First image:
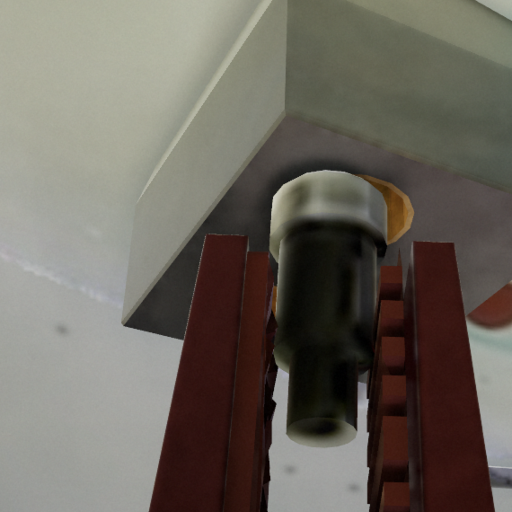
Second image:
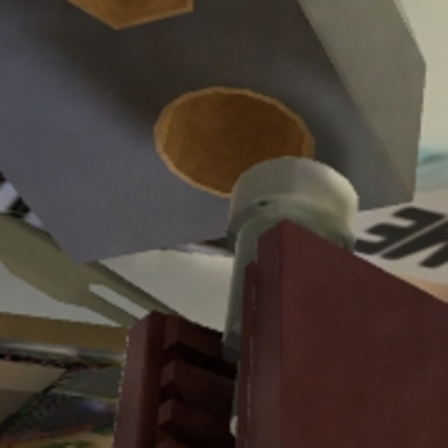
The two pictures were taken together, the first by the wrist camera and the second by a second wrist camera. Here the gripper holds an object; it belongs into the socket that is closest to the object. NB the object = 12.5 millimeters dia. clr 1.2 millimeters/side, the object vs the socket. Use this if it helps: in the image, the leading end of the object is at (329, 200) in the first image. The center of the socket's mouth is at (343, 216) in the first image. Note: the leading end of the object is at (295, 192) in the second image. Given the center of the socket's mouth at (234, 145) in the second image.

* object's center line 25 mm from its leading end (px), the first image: (322, 405)
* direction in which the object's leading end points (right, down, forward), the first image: [0.01, -0.81, 0.58]
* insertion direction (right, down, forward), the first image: [-0.03, -0.83, 0.56]
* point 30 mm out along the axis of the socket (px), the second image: (182, 396)
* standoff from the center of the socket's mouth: 2.9 mm
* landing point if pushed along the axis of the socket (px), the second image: (299, 171)
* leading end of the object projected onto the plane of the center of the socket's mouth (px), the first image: (329, 179)
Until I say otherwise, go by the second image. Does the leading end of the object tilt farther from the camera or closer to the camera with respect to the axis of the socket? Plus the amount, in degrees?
farther, 1°
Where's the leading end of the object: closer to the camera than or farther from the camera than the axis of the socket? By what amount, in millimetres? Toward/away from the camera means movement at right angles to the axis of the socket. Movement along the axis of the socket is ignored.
farther, 2.1 mm
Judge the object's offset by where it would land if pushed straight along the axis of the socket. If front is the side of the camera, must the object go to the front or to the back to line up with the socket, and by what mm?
To the front, 2.1 mm.
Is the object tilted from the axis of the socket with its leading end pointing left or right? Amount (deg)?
left, 2°
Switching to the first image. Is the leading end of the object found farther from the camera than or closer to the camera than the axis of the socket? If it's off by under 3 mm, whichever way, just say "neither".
closer
